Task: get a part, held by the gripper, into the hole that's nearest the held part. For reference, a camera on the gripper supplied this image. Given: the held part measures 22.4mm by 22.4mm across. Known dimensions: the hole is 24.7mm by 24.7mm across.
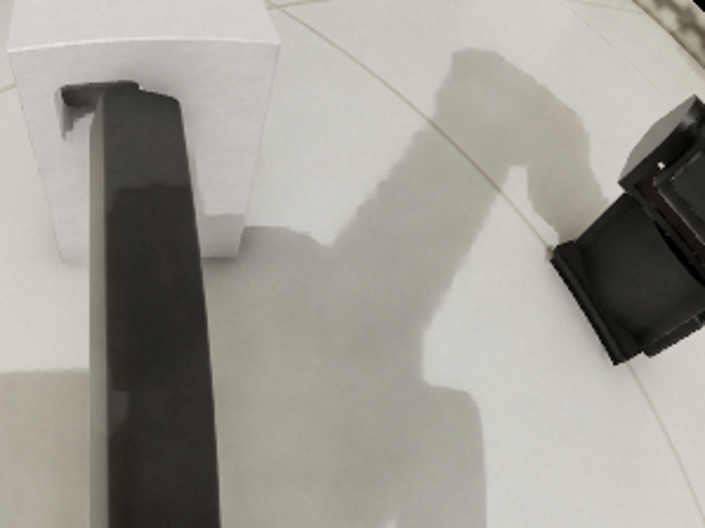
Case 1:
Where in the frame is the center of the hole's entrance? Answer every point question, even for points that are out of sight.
(100, 113)
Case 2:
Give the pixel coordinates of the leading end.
(133, 117)
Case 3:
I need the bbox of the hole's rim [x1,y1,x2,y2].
[51, 79, 144, 145]
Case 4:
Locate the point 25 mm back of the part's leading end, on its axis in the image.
(137, 172)
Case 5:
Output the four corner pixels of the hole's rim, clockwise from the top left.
(51, 86), (142, 79), (144, 140), (63, 145)
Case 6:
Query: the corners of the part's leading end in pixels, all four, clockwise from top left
(104, 81), (184, 98), (159, 150), (86, 137)
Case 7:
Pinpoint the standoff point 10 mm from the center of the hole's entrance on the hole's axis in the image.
(101, 134)
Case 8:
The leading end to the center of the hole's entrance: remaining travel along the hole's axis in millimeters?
2.9 mm
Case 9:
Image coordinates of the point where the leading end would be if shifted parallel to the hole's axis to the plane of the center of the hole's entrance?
(133, 111)
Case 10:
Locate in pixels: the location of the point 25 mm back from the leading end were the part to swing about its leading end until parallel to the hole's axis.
(139, 173)
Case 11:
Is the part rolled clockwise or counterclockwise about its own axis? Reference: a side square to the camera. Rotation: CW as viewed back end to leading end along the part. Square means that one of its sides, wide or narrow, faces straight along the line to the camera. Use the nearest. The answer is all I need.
Clockwise
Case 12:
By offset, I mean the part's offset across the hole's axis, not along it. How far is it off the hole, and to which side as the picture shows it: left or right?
9.4 mm to the right
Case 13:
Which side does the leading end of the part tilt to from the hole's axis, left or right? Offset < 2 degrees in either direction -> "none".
none
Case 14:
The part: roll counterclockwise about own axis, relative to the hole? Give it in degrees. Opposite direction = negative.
-18
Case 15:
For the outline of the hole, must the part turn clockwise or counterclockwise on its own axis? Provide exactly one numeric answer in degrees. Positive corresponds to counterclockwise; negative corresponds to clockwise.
+18
